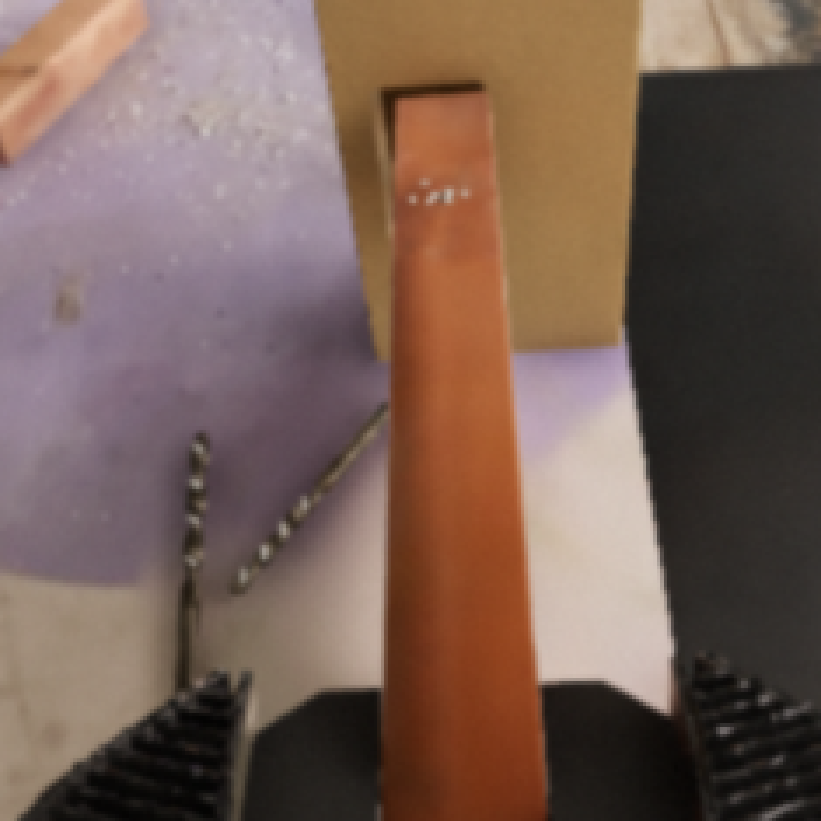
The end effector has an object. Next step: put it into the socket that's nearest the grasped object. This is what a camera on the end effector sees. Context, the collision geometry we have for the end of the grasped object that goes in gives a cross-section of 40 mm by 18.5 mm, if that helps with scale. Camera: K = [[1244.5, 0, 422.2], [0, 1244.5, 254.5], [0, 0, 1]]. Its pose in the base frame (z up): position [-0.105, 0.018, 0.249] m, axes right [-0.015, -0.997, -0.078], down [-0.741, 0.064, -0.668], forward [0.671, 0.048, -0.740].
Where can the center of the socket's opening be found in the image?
(434, 166)
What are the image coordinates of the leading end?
(449, 177)
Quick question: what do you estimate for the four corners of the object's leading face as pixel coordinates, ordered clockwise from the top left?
(395, 98), (488, 91), (499, 248), (414, 254)
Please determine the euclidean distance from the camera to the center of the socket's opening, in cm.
26.3 cm
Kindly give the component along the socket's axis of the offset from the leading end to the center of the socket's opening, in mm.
6 mm
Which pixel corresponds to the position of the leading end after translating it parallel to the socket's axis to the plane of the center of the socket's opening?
(448, 158)
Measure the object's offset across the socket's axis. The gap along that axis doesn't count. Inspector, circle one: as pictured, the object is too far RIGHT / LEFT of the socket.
Right
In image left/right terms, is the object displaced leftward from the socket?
No
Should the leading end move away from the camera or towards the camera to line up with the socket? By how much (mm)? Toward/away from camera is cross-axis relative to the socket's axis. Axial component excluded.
Away, 2 mm
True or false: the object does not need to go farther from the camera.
False
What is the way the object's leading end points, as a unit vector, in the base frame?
[0.99, 0.00, -0.15]
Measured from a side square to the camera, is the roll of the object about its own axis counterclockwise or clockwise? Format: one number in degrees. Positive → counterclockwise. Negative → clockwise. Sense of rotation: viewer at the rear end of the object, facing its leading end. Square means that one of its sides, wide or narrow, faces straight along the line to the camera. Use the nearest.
2.7
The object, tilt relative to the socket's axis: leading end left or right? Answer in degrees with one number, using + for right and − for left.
0.3
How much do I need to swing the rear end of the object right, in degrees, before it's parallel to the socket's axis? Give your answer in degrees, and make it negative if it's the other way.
0.3
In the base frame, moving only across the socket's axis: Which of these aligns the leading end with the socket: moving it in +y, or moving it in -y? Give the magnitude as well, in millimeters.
+y, 3 mm
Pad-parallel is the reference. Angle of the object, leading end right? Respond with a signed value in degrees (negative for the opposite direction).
0.0
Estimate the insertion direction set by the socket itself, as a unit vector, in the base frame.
[1.00, 0.00, 0.00]
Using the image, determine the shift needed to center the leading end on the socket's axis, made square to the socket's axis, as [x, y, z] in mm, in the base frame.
[0.0, 3.2, -1.9]
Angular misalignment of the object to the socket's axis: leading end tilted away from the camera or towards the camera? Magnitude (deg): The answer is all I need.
Away, 8.3°
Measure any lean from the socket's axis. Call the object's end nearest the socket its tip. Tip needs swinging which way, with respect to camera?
Toward the camera.
